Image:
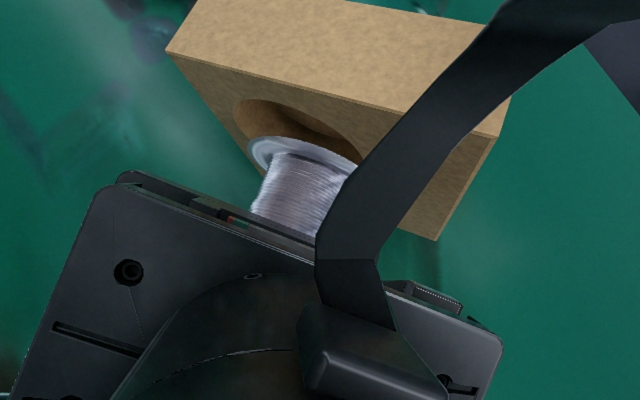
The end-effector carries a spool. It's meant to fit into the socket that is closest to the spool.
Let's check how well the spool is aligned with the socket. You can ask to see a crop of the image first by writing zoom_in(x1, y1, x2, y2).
zoom_in(200, 20, 470, 290)
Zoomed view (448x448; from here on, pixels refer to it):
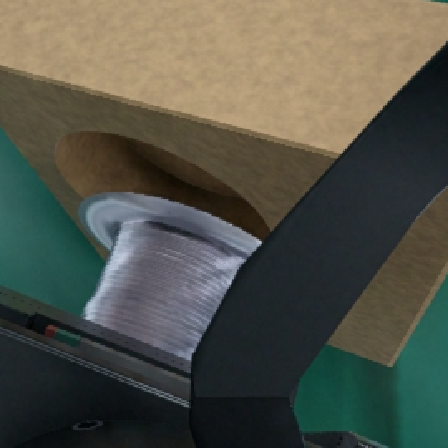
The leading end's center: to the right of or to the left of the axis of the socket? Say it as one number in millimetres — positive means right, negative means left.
11.7
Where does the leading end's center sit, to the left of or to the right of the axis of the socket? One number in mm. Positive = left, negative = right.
-11.7
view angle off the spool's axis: 70°
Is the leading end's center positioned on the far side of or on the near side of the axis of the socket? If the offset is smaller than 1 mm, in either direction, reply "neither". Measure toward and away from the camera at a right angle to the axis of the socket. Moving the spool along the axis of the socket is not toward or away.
far side
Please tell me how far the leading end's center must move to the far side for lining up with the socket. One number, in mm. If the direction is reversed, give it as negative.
-6.2
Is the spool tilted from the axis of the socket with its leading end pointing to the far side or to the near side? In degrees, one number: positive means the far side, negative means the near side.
2
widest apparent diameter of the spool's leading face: 231 px
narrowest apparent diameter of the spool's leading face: 79 px
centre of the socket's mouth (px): [162, 207]
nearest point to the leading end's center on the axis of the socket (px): [152, 228]
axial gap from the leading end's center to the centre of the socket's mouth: 6.9 mm
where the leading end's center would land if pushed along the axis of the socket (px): [195, 232]
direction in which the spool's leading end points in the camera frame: [0.34, -0.90, 0.28]
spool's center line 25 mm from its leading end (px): [155, 329]
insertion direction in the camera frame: [0.40, -0.88, 0.26]
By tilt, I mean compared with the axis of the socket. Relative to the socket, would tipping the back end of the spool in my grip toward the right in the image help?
No
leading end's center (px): [186, 252]
